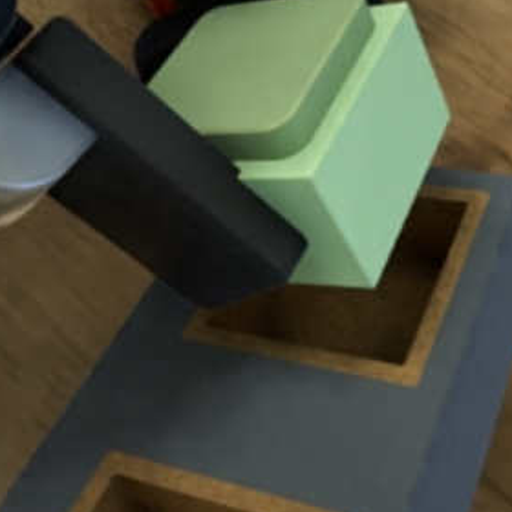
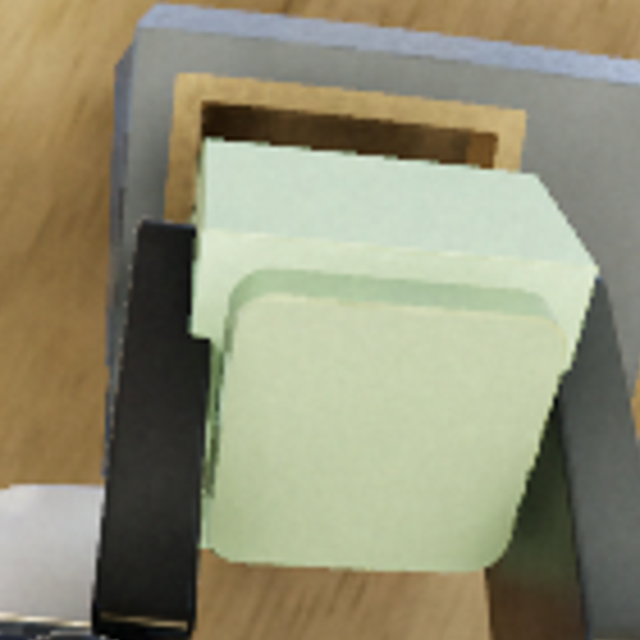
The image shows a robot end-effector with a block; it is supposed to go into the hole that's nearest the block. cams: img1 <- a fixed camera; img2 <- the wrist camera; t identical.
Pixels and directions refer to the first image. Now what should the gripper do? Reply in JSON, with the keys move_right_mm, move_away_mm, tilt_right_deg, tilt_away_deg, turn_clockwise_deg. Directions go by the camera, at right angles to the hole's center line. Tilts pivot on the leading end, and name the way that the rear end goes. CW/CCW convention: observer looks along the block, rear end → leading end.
{"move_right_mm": 0.2, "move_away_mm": 0.2, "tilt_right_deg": 10, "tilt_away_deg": -3, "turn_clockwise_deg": -1}
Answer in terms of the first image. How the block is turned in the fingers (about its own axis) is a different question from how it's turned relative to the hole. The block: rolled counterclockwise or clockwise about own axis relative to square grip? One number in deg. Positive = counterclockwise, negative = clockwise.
+1
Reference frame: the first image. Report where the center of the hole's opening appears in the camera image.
(341, 262)
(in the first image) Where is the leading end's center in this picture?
(317, 194)
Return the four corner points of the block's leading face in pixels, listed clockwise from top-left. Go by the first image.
(274, 124), (451, 115), (375, 289), (180, 275)
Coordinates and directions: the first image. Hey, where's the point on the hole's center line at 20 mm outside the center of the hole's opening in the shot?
(309, 165)
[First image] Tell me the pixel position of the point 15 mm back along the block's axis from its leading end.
(271, 114)
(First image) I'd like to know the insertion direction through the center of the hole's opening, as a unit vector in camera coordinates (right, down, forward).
[0.18, 0.68, 0.71]
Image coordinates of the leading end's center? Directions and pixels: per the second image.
(347, 305)
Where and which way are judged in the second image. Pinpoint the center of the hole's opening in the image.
(333, 259)
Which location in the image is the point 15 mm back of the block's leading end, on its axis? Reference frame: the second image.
(367, 390)
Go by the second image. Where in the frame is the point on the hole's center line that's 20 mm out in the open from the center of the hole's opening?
(349, 323)
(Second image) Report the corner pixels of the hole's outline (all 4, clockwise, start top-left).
(201, 100), (499, 133), (453, 404), (174, 380)
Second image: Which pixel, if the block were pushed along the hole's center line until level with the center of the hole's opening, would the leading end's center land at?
(336, 260)
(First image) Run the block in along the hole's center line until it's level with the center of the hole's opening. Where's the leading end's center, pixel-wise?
(340, 263)
